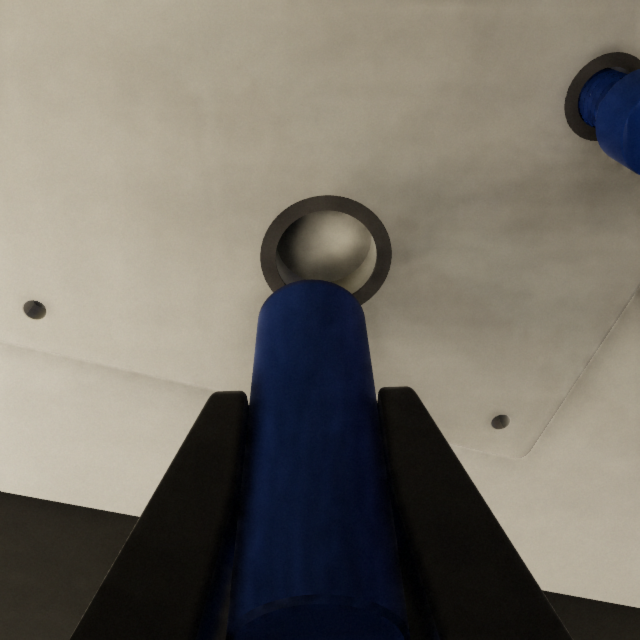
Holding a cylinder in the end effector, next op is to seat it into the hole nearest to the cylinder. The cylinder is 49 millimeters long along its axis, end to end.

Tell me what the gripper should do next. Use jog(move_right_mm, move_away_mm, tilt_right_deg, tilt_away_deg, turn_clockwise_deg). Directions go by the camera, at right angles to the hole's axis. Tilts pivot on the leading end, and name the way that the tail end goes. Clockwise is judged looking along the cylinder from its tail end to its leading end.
jog(3.3, -4.3, 2, -5, 0)
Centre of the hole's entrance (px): (326, 258)
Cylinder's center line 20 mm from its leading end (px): (313, 416)
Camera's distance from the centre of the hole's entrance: 10.3 cm
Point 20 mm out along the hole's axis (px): (333, 319)
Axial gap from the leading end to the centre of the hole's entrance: 0.013 m
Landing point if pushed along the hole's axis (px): (308, 283)
